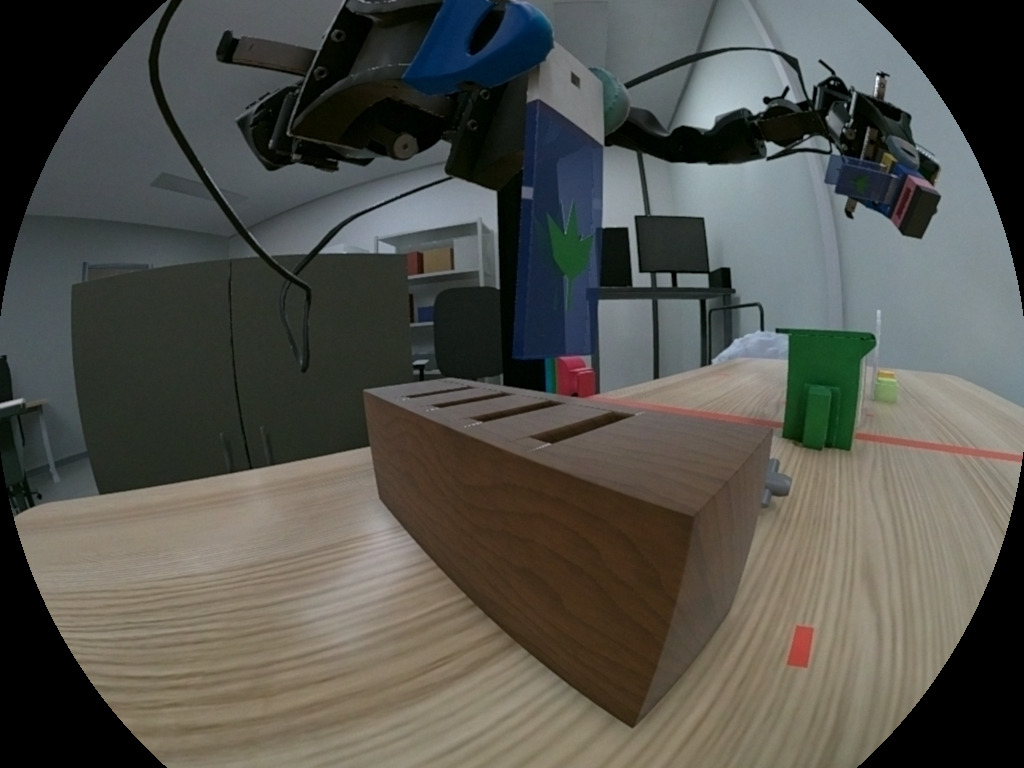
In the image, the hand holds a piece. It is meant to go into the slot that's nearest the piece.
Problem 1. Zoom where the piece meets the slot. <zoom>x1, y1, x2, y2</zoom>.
<zoom>340, 0, 880, 540</zoom>
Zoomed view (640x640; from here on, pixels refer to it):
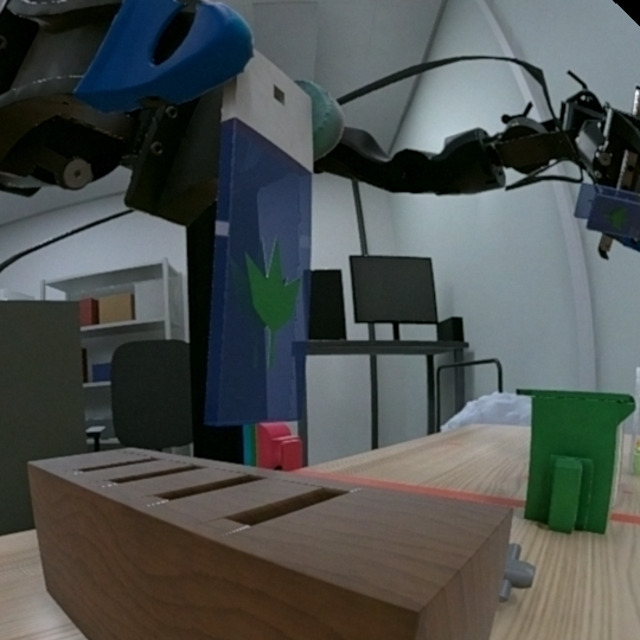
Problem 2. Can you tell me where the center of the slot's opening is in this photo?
[293, 503]
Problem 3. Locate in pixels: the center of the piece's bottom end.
[258, 422]
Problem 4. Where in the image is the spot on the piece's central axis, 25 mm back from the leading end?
[267, 285]
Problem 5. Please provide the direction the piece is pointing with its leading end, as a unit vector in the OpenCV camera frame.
[-0.06, 0.98, 0.19]
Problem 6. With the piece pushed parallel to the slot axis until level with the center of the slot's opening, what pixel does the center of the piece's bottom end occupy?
[261, 507]
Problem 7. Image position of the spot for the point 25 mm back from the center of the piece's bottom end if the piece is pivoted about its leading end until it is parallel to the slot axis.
[252, 286]
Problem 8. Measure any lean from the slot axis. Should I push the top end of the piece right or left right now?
Left
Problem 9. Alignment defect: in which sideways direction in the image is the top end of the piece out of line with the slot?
Right
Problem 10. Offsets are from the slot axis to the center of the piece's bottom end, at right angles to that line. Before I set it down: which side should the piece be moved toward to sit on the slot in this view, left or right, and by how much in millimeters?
Right, 6.2 millimeters
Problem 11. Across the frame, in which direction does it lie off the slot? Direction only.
left
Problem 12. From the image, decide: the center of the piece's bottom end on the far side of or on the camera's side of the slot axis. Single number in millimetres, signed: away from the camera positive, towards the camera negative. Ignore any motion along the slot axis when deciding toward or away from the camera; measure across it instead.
-2.1
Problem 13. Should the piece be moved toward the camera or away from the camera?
away from the camera
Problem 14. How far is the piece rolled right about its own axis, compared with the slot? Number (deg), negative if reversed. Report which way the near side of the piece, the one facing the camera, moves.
9
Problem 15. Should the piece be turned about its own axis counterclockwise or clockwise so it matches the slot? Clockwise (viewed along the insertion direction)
Clockwise
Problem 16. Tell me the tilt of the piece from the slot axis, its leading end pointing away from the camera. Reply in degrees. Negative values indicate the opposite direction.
1
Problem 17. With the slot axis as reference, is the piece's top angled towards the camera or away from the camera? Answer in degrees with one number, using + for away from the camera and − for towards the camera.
-1
